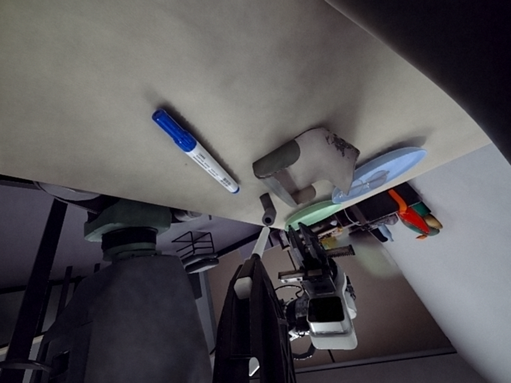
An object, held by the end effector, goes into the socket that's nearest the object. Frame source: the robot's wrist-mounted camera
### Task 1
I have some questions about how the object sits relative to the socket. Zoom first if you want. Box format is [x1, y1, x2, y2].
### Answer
[220, 170, 320, 270]
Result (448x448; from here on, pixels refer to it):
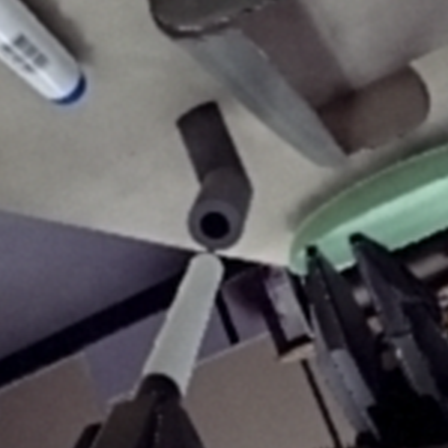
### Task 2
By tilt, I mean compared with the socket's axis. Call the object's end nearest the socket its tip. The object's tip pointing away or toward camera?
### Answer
away
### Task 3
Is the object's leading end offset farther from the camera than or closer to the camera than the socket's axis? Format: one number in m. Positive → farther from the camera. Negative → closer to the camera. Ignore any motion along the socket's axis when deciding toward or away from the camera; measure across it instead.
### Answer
0.000
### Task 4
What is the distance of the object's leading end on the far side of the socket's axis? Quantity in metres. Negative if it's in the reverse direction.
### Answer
0.000
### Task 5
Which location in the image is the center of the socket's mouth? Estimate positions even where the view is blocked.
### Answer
(214, 225)
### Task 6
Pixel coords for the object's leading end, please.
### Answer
(209, 261)
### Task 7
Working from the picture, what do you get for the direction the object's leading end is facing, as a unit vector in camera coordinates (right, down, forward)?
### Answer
[0.21, -0.14, 0.97]
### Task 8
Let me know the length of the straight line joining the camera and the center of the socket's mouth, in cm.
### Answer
23.4 cm
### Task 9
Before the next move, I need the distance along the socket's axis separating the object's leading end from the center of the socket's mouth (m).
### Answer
0.023 m
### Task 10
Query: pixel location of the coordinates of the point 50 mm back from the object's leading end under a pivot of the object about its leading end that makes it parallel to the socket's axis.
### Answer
(174, 360)
